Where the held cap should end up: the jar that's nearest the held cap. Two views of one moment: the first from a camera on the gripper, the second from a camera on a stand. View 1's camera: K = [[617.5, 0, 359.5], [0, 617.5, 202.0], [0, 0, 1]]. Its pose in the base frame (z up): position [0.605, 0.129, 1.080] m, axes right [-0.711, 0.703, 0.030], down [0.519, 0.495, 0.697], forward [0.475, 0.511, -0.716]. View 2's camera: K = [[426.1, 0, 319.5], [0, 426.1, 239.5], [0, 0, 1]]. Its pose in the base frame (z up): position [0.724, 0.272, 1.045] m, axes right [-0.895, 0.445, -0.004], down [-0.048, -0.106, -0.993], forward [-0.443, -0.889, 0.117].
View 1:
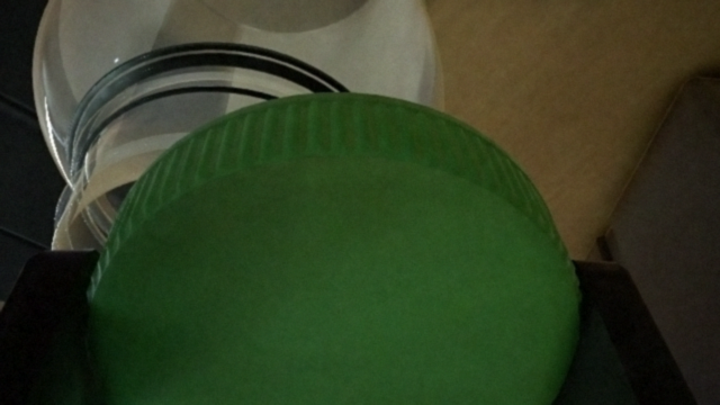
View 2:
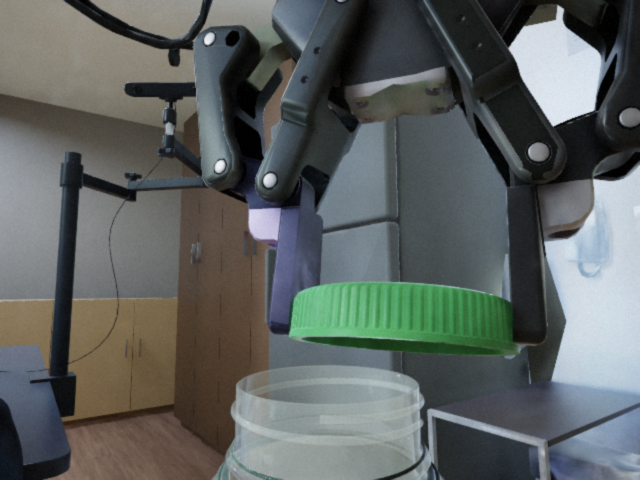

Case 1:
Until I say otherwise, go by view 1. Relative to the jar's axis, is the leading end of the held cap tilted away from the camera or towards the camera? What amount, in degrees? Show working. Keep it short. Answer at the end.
If it were straight, the held cap would be seen about 53° from end-on
It's seen about 42° from end-on
Its rear end leans 53 - 42 = 11° towards the camera, so its leading end points away from the camera
Final answer: away, 11 deg

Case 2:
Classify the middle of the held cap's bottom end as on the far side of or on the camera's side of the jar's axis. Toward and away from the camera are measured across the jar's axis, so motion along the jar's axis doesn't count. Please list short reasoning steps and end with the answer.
View 1: leading end at (336, 298), jar at (218, 284)
View 2: leading end at (398, 346), jar at (327, 380)
Let g be the gap along the axis, d the offset away from view 1's camera, and s the offset to the right in view 1
s ≈ 16.8 mm
In view 1 it looks -0.2 mm out along the axis: 0.79 g + 0.61 d - 0.07 s = -0.2
In view 2 it looks 8.7 mm out along the axis: 0.98 g - 0.18 d - 0.09 s = 8.7
Solving: g = 8.7 mm, d = -9.6 mm
Final answer: camera's side

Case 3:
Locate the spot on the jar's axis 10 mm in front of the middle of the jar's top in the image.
(208, 341)

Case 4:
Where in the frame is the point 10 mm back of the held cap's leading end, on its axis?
(338, 355)

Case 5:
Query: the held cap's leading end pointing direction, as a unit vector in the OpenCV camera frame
[-0.05, -0.55, 0.83]

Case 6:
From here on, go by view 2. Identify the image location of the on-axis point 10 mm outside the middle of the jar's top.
(327, 342)

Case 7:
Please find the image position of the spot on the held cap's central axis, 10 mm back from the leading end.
(399, 309)

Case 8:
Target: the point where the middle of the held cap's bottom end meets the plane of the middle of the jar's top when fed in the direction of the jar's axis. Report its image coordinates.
(399, 379)

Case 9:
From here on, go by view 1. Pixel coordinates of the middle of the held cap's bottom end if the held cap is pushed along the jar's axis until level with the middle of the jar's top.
(336, 250)
